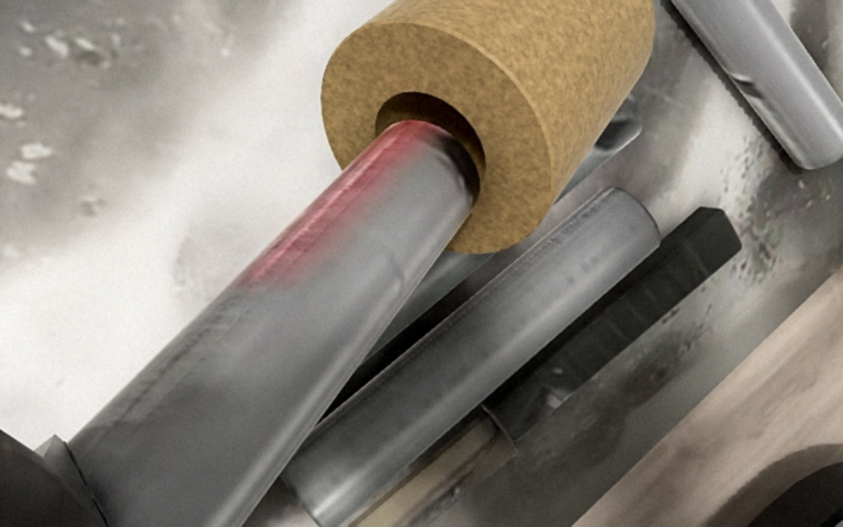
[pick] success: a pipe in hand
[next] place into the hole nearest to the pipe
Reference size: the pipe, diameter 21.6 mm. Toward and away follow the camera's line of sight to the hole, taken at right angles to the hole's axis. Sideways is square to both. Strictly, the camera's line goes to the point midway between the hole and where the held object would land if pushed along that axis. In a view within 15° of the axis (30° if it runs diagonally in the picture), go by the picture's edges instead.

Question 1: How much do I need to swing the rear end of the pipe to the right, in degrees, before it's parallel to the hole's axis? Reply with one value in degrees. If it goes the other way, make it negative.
-1
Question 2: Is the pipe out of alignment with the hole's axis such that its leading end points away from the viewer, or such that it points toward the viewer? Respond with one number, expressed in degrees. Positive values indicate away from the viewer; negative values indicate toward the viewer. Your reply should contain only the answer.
4
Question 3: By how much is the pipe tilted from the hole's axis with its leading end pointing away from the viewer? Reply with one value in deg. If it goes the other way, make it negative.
4
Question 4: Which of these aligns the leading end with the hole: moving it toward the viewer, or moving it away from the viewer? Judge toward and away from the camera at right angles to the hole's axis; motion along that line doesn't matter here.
Toward
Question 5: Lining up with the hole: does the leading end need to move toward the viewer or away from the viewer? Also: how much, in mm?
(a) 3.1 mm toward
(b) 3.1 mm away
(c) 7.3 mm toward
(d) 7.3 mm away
a
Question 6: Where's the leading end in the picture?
(425, 173)
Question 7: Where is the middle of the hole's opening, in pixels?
(428, 149)
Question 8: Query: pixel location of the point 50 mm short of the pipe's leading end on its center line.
(262, 362)
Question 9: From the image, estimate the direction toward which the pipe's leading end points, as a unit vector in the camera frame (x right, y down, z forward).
[0.45, -0.60, 0.66]
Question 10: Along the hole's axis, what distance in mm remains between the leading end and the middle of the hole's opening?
1.9 mm
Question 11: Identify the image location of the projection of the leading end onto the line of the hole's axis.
(423, 155)
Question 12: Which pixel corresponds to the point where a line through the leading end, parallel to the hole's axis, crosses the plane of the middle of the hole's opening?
(430, 168)
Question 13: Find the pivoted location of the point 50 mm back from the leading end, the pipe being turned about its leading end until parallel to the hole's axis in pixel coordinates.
(250, 364)
